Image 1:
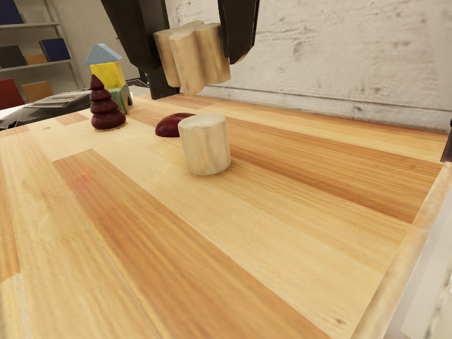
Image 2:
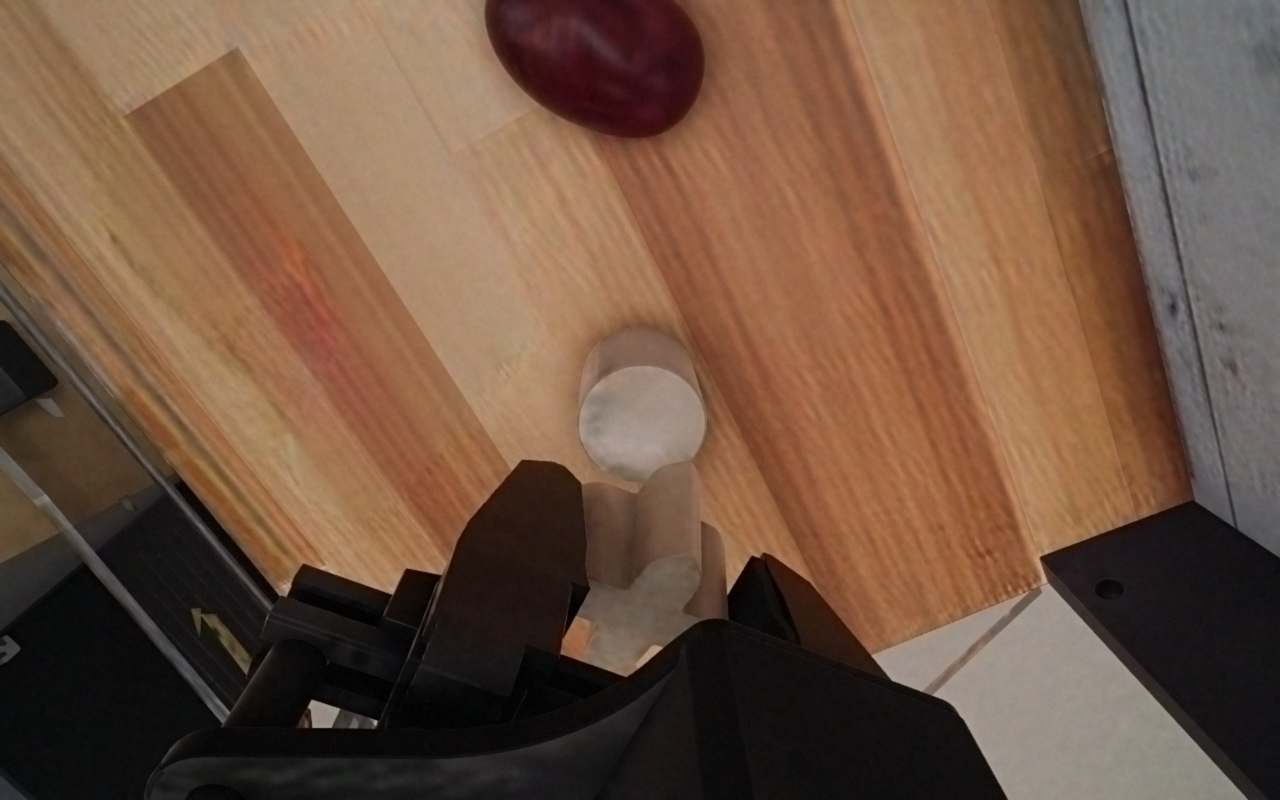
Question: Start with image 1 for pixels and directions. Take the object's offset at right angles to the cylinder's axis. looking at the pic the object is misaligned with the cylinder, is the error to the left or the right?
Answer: to the right

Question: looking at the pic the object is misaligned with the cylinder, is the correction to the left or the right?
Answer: to the left

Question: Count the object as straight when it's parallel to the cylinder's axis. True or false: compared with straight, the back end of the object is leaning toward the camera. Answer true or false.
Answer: true

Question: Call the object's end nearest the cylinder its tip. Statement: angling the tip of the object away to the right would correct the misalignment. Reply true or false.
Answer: false

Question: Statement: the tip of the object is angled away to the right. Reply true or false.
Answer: true

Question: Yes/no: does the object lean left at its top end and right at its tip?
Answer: yes

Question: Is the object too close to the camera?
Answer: Yes.
